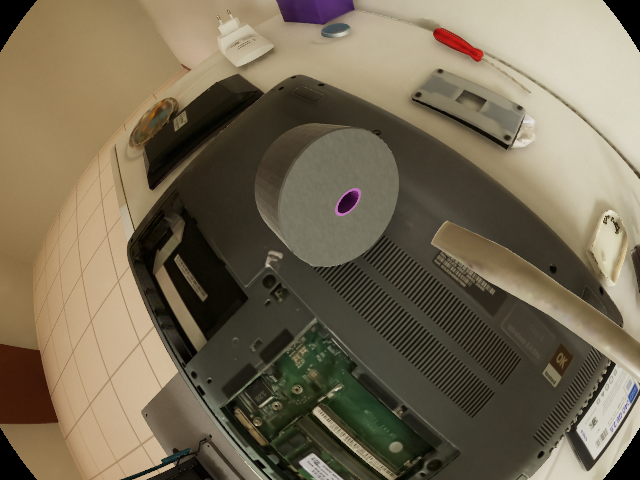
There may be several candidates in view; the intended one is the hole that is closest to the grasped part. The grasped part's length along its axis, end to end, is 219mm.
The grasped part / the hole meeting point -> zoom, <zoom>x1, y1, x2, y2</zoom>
<zoom>240, 80, 490, 330</zoom>
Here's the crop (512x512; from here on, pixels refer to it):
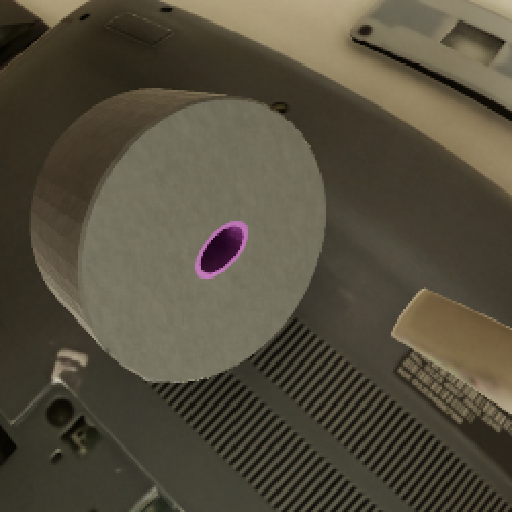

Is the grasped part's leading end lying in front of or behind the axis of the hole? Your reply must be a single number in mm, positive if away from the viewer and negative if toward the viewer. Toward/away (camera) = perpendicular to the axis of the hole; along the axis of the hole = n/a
1.2

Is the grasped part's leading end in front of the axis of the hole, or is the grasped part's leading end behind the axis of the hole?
behind

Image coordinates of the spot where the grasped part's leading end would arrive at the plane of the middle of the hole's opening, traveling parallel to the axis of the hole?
(238, 229)

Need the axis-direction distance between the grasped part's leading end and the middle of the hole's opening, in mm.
33.1 mm

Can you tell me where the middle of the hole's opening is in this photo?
(222, 249)

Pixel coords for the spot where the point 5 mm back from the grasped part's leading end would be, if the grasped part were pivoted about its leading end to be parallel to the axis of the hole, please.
(440, 328)

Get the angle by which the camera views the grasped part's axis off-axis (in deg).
70°

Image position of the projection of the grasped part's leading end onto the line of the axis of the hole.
(387, 339)

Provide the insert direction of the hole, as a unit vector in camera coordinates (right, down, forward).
[-0.50, -0.42, 0.76]

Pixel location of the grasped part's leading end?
(407, 310)

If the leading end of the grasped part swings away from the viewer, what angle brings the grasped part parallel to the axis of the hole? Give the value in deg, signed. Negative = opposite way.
8

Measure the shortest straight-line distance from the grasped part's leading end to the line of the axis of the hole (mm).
4.3 mm
